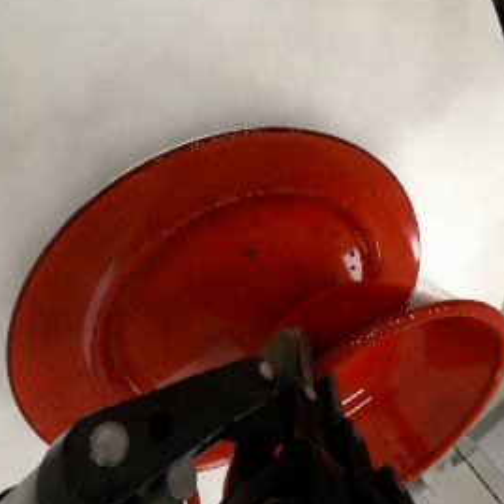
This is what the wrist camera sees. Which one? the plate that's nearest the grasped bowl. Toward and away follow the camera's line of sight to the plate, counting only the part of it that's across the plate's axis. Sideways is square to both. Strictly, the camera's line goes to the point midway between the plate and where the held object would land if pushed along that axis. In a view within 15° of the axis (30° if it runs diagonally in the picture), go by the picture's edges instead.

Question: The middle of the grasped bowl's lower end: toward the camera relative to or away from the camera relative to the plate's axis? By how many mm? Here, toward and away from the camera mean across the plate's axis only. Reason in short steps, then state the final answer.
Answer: Leading end at [336, 342], plate at [283, 324]
Gap along the axis ≈ 24.8 mm
Pushed straight in, it lands at [319, 317]
Its miss has a component of 15.1 px away from the camera
Scale that way ≈ 0.96 px/mm
Offset = 15.1 / 0.96 = 15.7 mm
=> away, 15.7 mm

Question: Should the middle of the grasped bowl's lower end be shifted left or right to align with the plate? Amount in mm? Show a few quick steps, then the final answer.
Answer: Leading end at [336, 342], plate at [283, 324]
Gap along the axis ≈ 24.8 mm
Pushed straight in, it lands at [319, 317]
Its miss has a component of 34.1 px right
Scale that way ≈ 1.45 px/mm
Offset = 34.1 / 1.45 = 23.5 mm
=> left, 23.5 mm

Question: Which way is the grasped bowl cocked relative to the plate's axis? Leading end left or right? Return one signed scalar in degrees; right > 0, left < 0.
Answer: 4

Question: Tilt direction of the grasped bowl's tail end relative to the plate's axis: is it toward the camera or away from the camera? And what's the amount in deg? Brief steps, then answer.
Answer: If it were straight, the grasped bowl would be seen about 55° from end-on
It's seen about 56° from end-on
Its tail end leans 56 - 55 = 1° away from the camera, so its leading end points toward the camera
=> away, 1 degree

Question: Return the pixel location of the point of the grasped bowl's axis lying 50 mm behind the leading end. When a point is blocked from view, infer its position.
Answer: [378, 413]

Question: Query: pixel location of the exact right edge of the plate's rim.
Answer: [411, 235]

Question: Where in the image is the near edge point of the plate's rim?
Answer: [192, 191]

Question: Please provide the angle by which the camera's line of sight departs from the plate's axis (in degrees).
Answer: 48 degrees

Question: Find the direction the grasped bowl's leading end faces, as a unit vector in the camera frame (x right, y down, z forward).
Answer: [-0.38, -0.43, 0.82]

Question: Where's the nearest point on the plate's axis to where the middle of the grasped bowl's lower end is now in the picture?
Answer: [297, 351]
